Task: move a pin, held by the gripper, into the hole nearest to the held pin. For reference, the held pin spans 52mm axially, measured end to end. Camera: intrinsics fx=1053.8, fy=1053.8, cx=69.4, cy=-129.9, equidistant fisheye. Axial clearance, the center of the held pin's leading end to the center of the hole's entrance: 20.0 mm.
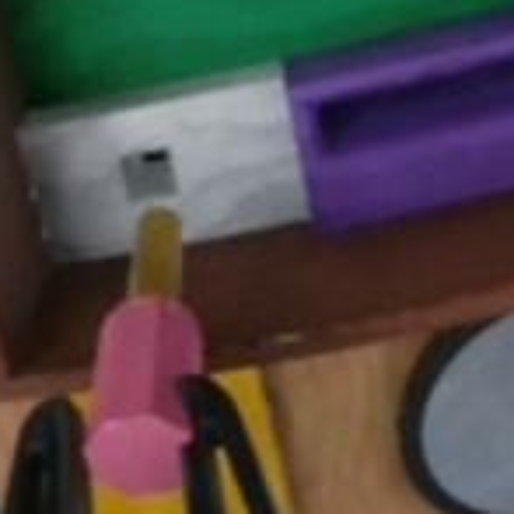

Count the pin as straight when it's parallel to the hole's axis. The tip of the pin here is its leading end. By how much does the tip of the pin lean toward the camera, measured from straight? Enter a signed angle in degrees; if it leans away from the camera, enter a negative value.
5°
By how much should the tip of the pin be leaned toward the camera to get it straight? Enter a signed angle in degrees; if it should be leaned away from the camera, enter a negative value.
-5°
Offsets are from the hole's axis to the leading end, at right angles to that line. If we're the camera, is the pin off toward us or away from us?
toward us
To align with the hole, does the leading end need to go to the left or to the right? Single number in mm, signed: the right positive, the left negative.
-2
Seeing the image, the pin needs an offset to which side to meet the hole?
The left
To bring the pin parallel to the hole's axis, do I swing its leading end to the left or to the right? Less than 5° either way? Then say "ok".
ok
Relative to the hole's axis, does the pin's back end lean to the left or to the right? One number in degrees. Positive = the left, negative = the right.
-3
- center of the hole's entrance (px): (151, 176)
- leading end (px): (160, 215)
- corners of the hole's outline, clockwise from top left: (120, 158), (170, 148), (181, 194), (132, 203)
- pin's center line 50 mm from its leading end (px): (142, 447)
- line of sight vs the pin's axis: 29°
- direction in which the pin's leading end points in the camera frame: [0.11, -0.19, 0.98]
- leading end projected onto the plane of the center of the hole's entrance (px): (168, 165)
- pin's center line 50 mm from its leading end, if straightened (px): (125, 413)
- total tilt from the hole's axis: 6°
